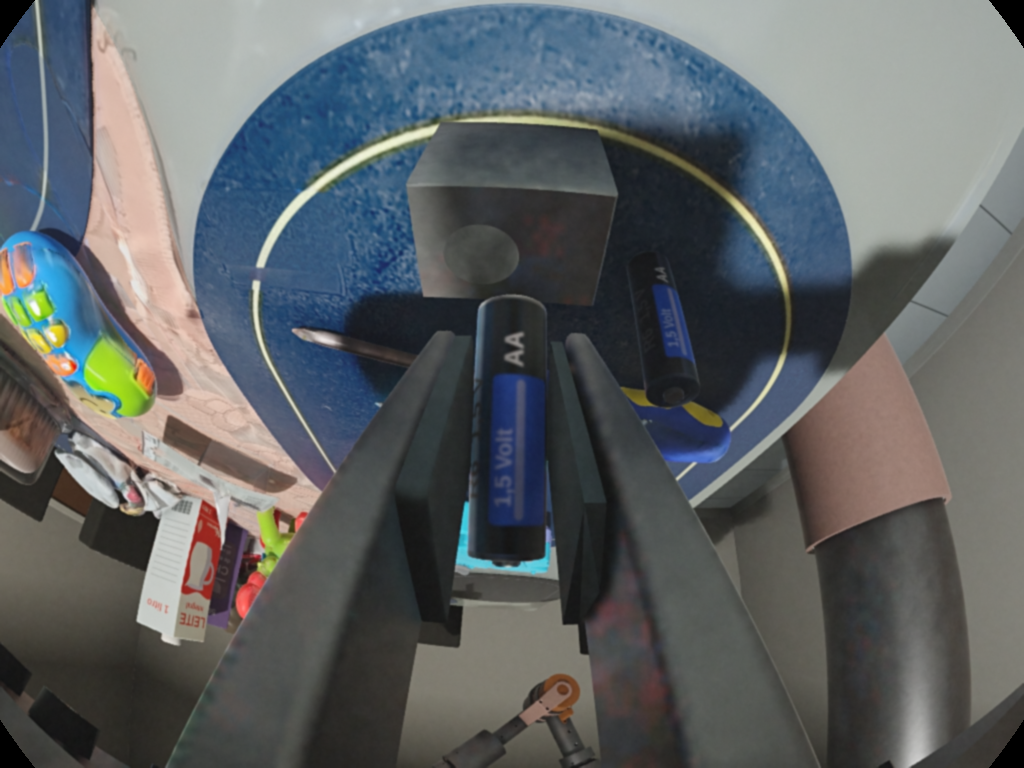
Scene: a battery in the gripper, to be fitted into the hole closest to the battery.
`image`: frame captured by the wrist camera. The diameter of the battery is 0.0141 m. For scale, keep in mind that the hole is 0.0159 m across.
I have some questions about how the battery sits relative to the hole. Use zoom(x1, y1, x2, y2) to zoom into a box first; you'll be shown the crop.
zoom(260, 120, 730, 590)
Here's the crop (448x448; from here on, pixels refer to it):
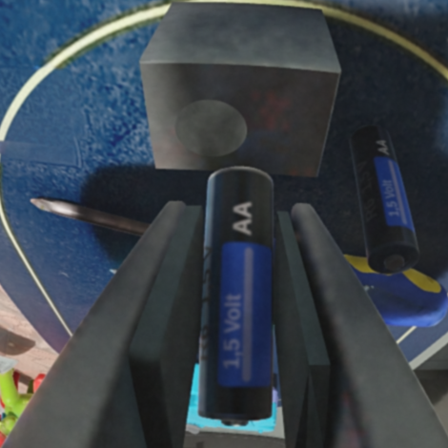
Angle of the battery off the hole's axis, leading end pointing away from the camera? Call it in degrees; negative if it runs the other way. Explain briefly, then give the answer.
If it were straight, the battery would be seen about 45° from end-on
It's seen about 62° from end-on
Its tail end leans 62 - 45 = 17° farther from the camera, so its leading end points closer to the camera
So: -17
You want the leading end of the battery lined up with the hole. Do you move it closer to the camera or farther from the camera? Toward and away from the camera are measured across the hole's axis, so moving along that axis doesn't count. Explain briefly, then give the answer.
Leading end at x=240, y=180, hole at x=210, y=129
Gap along the axis ≈ 8.2 mm
Pushed straight in, it lands at x=242, y=155
Its miss has a component of 22.5 px farther from the camera
Scale that way ≈ 3.4 px/mm
Offset = 22.5 / 3.4 = 6.6 mm
So: Closer
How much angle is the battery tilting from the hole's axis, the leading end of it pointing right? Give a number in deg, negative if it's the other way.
-4
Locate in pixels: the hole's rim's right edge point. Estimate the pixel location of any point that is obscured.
x=246, y=133
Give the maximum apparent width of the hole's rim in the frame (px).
72 px
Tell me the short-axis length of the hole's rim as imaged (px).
56 px
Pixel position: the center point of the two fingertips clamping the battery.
x=238, y=257
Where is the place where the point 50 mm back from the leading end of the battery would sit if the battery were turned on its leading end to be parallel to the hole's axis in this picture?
x=223, y=419
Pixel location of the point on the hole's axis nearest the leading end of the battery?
x=206, y=153
